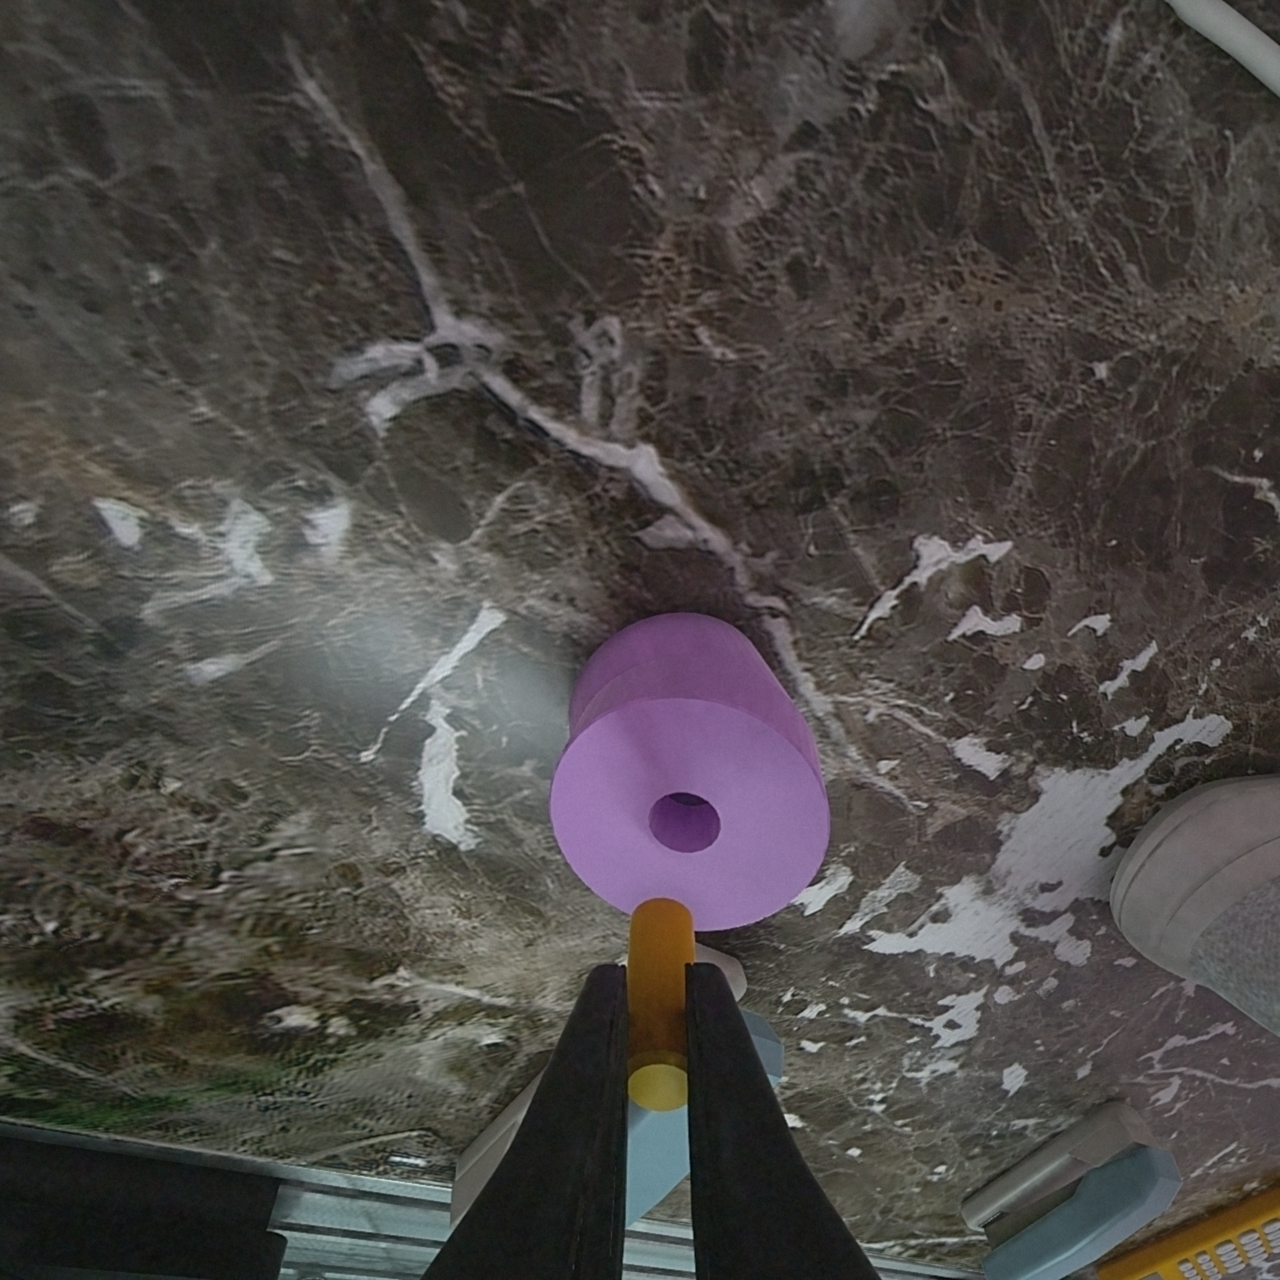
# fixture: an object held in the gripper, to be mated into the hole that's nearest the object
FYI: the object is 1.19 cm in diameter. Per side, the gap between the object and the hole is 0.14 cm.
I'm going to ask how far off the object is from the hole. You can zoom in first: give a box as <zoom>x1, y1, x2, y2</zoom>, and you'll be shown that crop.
<zoom>410, 640, 930, 1160</zoom>
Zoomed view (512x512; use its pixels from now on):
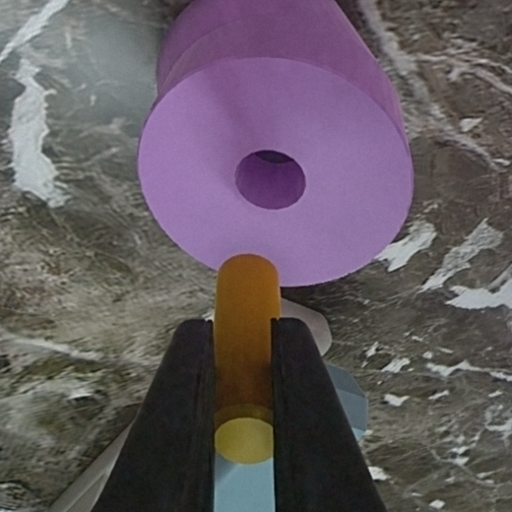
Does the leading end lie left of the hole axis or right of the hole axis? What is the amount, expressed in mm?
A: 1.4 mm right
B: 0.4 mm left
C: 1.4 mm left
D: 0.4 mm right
C
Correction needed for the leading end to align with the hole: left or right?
right
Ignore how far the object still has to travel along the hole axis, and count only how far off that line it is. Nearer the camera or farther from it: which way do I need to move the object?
Nearer the camera.
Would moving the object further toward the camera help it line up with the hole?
Yes
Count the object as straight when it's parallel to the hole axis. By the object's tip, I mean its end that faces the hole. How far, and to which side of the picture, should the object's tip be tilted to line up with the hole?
7° to the right
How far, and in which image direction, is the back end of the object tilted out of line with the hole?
7° to the right
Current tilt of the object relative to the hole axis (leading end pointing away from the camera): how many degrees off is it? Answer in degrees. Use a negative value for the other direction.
2
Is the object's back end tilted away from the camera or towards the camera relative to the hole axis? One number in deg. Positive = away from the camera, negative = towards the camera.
-2
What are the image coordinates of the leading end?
(248, 273)
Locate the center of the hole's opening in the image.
(270, 180)
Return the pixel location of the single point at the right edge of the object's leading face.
(278, 277)
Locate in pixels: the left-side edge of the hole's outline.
(234, 173)
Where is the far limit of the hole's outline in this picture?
(265, 209)
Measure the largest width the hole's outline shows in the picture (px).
72
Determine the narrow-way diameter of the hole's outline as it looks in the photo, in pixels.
59
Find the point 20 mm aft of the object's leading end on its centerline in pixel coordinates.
(247, 366)
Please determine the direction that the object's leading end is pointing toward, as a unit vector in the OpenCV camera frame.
[0.04, -0.33, 0.94]
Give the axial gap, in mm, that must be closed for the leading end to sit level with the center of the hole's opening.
14.3 mm
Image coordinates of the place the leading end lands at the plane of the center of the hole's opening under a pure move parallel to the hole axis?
(256, 223)
